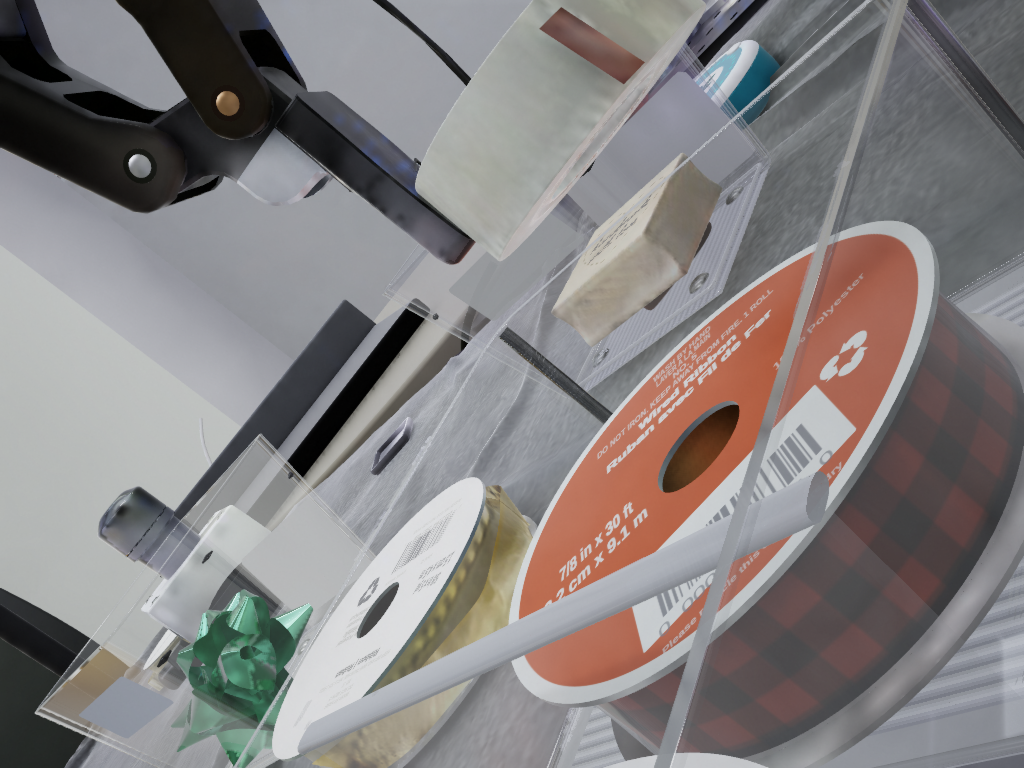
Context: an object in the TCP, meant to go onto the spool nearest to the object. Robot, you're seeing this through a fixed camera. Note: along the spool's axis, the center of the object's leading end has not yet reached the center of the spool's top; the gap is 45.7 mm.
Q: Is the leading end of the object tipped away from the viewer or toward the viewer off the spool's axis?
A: Toward
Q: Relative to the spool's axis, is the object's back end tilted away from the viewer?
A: Yes
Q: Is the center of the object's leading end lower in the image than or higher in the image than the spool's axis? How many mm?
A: 28.7 mm higher
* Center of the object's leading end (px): (602, 136)
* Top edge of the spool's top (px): (900, 220)
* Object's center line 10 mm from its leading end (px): (556, 97)
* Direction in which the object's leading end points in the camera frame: [0.77, 0.64, 0.02]
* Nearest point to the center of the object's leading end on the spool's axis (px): (492, 274)
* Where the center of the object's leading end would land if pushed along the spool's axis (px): (799, 311)
